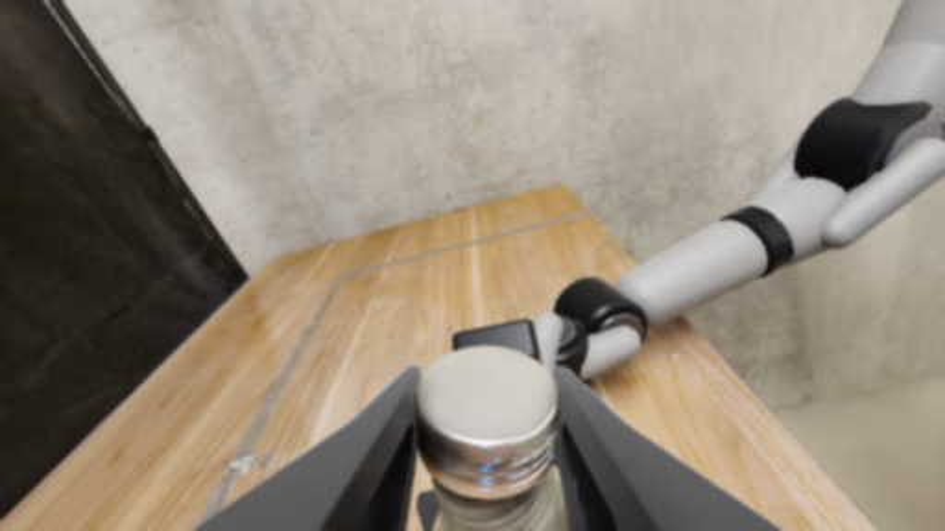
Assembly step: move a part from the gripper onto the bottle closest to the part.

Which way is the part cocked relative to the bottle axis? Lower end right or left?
left
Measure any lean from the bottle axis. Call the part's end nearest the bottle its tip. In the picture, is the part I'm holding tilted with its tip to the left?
Yes
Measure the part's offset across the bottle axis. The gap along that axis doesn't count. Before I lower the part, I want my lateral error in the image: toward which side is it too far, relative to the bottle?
The right.
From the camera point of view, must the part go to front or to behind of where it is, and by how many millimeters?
To behind, 4.8 mm
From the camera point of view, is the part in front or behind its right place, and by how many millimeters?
In front, 4.8 mm
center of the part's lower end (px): (486, 433)
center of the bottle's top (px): (481, 449)
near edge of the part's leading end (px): (508, 496)
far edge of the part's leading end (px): (470, 387)
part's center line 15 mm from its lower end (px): (486, 392)
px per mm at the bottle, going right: 3.4
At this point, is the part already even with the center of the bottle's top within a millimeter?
no
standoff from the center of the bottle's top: 10.2 mm
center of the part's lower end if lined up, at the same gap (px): (473, 425)
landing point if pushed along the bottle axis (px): (495, 458)
